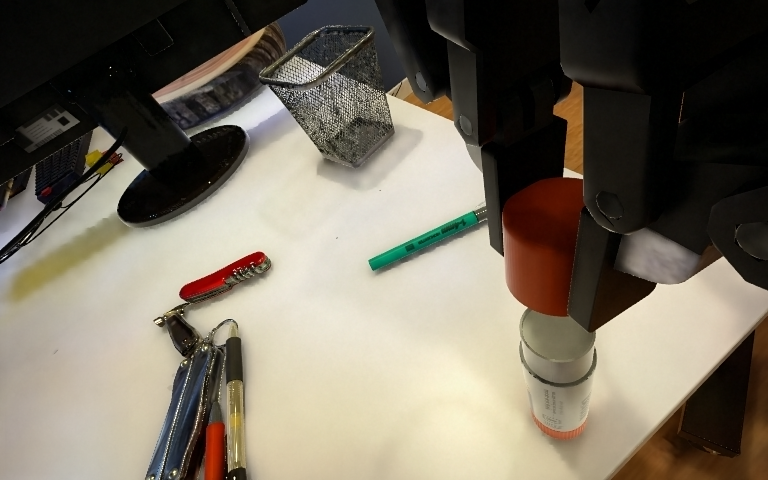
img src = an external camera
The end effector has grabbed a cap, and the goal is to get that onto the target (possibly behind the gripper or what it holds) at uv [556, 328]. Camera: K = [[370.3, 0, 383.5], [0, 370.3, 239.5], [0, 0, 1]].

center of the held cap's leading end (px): (555, 276)
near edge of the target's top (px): (556, 362)
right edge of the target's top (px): (596, 331)
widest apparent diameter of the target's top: 78 px
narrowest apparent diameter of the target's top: 62 px
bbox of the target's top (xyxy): [519, 298, 596, 362]
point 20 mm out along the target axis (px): (555, 298)
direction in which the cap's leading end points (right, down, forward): [0.26, 0.70, 0.66]
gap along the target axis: 32 mm
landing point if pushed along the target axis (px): (556, 327)

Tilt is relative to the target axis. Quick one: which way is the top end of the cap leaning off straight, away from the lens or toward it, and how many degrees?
Away from the lens, 6°

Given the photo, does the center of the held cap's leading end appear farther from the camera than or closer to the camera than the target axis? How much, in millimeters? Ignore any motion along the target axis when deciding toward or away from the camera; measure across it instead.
0 mm

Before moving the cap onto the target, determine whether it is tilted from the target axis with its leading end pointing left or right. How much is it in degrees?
left, 3°

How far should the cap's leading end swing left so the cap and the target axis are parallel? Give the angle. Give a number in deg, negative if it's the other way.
-3
